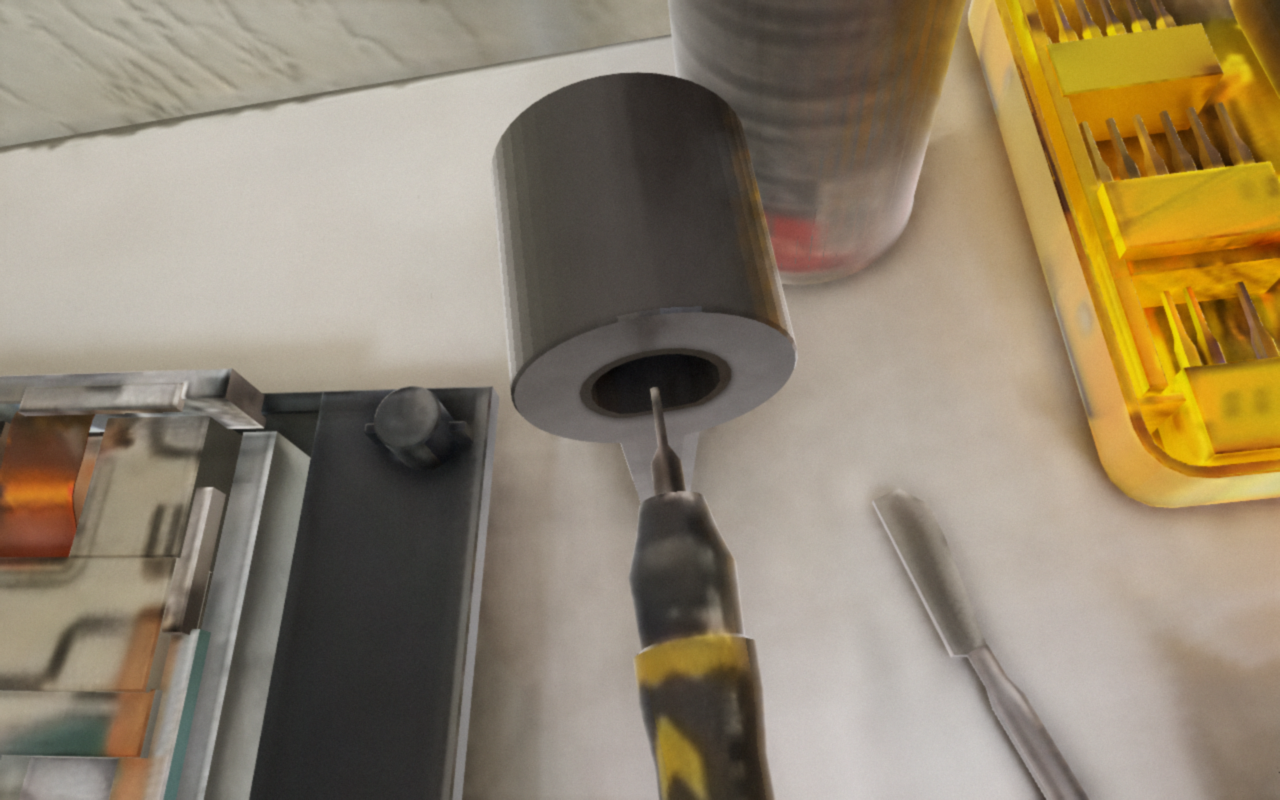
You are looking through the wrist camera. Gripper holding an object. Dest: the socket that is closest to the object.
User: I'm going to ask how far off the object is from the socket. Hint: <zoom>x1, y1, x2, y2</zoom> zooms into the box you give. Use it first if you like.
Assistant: <zoom>380, 260, 920, 800</zoom>
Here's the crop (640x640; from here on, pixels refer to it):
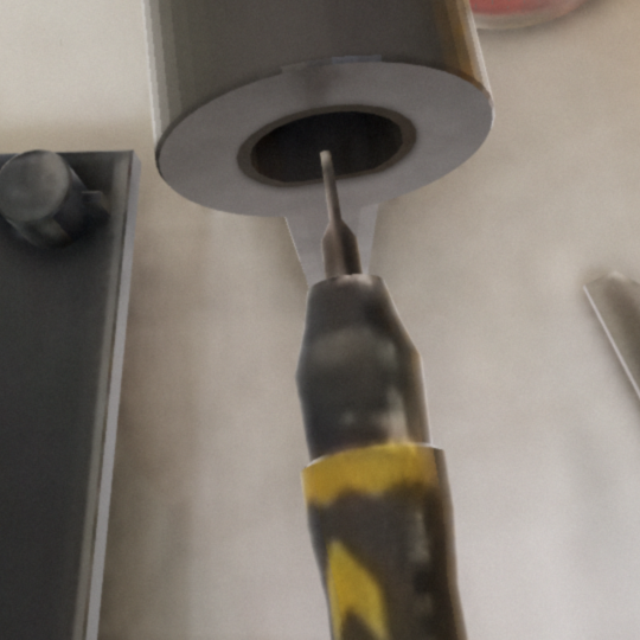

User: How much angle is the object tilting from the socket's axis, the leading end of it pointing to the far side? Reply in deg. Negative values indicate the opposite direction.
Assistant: 0

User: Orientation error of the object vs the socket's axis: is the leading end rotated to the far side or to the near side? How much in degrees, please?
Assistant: 0°

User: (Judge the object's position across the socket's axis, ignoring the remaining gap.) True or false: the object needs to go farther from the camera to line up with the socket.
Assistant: True

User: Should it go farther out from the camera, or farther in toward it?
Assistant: Farther out from the camera, 2.3 mm.

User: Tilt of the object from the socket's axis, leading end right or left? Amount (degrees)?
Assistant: 1° right
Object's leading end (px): (325, 152)
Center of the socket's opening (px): (327, 149)
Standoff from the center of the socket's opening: 1.5 mm
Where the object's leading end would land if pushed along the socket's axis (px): (323, 141)
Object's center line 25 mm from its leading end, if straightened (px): (359, 360)
